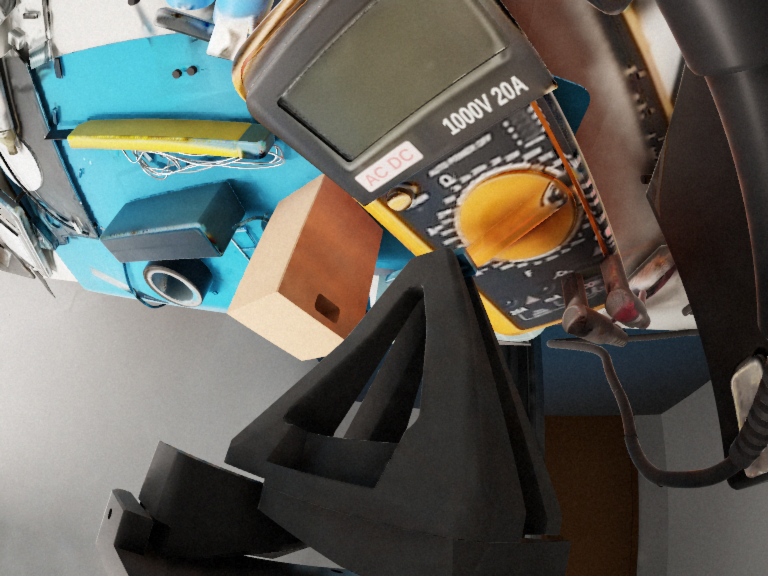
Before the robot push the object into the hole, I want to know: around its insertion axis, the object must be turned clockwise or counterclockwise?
Counterclockwise

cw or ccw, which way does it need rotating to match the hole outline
ccw
